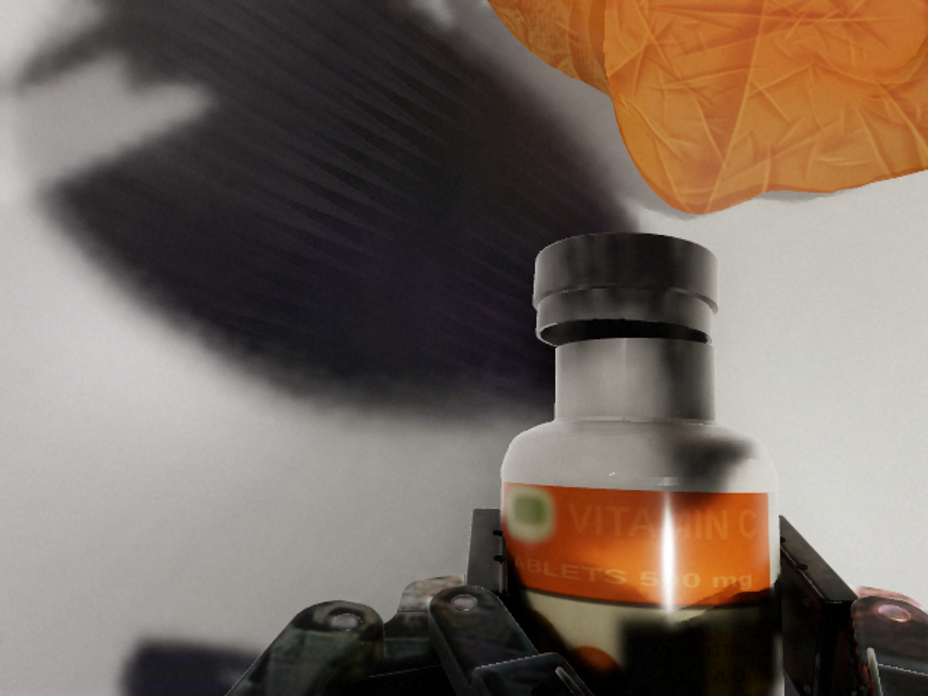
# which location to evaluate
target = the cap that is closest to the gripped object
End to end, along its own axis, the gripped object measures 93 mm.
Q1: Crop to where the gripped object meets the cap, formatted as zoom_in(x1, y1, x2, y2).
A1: zoom_in(388, 156, 928, 696)
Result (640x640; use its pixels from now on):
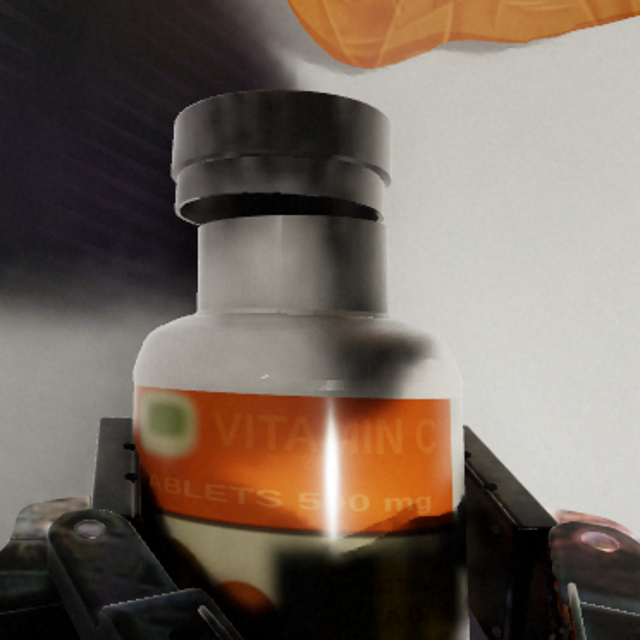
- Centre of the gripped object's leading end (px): (290, 229)
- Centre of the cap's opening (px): (276, 216)
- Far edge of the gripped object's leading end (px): (289, 241)
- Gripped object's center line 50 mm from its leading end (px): (291, 520)
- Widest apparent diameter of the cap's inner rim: 199 px
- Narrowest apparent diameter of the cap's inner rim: 43 px
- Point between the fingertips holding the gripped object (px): (275, 463)
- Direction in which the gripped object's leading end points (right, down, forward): [0.03, -0.99, 0.14]
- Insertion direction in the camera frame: [0.09, -0.98, 0.19]
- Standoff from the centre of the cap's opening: 2.9 mm
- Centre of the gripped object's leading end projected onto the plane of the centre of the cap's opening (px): (291, 213)
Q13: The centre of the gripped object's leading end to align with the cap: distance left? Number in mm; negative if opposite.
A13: 2.6
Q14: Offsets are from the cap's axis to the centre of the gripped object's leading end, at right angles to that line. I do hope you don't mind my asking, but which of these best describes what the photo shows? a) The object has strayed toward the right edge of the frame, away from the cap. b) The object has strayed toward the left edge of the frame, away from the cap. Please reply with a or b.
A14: a
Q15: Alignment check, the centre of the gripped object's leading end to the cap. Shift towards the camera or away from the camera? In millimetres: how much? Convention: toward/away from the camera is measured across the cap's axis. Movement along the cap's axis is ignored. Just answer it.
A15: Away, 2.8 mm
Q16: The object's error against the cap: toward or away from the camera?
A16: Toward
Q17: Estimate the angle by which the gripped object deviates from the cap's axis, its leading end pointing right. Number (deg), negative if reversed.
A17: -3
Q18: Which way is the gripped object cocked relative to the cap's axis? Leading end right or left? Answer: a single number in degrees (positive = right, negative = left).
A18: -3
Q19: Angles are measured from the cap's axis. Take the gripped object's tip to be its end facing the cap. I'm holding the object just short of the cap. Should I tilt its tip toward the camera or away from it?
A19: Away from the camera.
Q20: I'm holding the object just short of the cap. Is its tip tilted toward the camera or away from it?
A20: Toward the camera.
